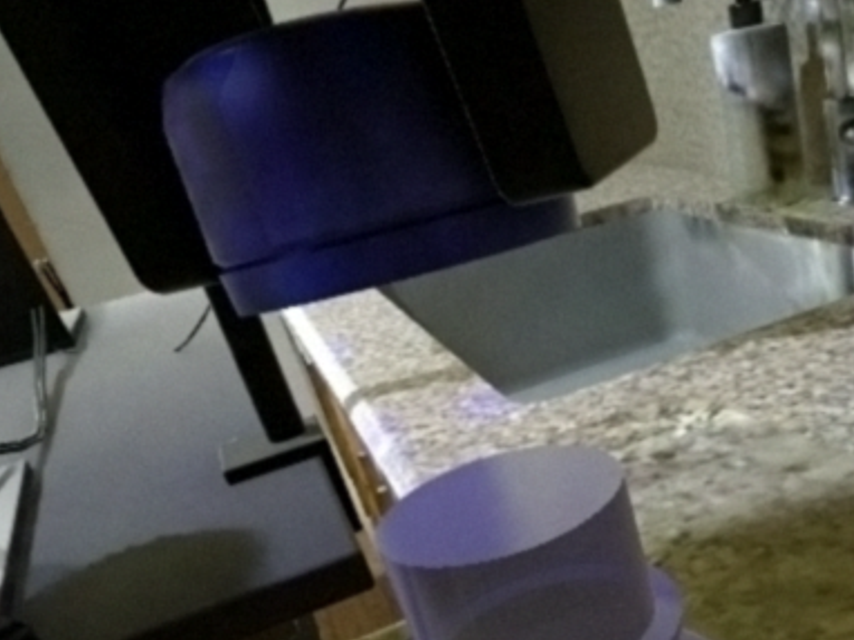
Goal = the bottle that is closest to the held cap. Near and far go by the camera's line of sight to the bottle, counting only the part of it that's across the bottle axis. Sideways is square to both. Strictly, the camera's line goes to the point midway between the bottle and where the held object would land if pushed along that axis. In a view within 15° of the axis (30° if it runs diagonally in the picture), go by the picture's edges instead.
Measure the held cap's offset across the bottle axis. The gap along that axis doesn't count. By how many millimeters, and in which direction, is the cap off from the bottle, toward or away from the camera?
2.3 mm toward the camera
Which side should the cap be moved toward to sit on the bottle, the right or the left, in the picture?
right
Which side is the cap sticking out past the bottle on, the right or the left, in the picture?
left
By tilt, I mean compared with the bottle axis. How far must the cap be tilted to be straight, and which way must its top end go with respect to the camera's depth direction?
8 degrees, top end toward the camera
